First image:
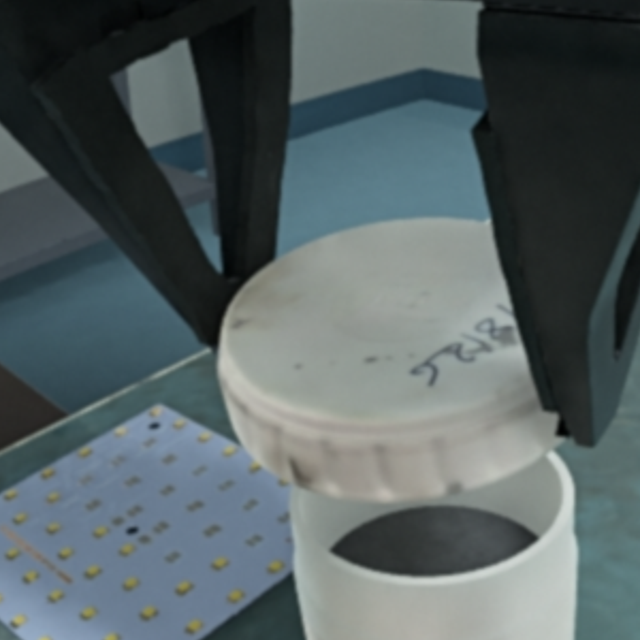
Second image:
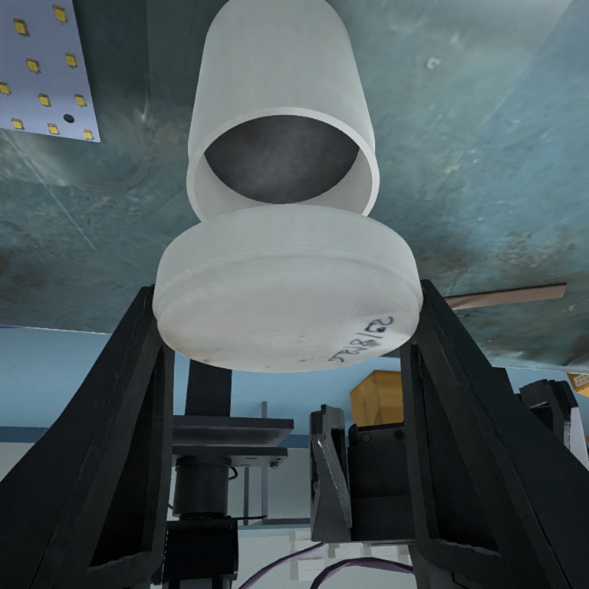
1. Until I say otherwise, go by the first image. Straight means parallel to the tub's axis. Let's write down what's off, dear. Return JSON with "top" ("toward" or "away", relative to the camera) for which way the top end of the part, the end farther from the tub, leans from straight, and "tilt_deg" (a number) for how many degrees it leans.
{"top": "toward", "tilt_deg": 6}

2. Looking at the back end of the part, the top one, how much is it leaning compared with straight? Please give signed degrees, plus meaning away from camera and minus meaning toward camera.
-6°

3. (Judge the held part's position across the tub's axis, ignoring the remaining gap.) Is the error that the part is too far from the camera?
No

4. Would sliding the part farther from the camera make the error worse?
No

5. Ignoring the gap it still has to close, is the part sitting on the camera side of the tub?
Yes

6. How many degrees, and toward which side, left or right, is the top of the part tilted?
4 degrees, left

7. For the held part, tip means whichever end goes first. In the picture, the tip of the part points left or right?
right

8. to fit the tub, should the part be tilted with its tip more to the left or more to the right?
left

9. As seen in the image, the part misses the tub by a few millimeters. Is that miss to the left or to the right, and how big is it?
To the left, 2.1 mm
